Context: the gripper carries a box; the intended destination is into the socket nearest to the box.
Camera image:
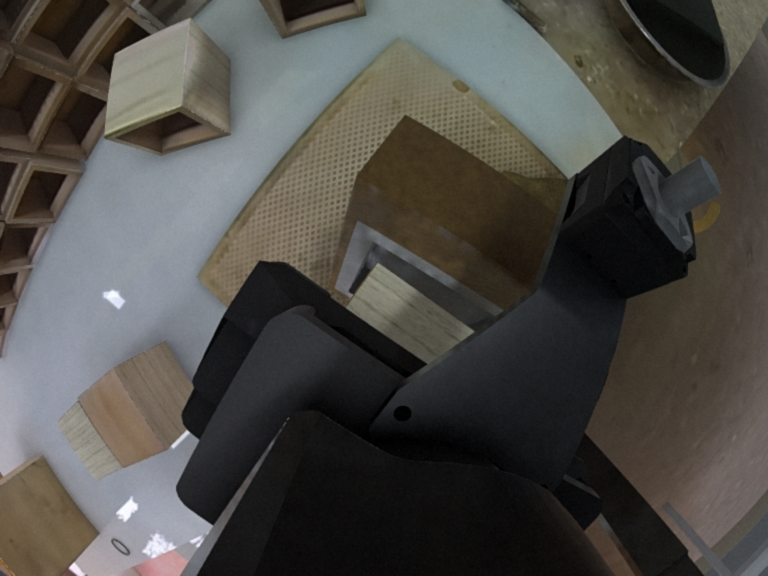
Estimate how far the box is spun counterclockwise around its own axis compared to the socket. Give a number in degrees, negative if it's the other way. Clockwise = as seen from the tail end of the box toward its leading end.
-1
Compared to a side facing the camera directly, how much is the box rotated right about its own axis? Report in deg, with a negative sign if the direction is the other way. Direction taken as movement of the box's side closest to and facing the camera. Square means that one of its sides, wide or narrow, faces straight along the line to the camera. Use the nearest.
12
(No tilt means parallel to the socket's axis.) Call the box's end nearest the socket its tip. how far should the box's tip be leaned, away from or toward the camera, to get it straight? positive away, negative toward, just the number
-5°
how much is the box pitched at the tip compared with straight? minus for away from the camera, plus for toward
-5°
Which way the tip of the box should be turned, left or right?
It should be turned to the left.
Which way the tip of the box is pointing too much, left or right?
It points too much to the right.
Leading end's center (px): (418, 332)
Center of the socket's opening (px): (422, 310)
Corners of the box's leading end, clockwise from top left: (377, 260), (517, 361), (444, 376), (345, 309)
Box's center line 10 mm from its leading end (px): (410, 346)
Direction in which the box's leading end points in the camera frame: [0.51, -0.75, 0.42]
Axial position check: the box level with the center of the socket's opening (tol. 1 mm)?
No
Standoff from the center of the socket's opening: 11 mm
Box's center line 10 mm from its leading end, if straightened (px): (411, 347)
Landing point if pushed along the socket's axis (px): (427, 315)
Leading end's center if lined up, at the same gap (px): (413, 327)
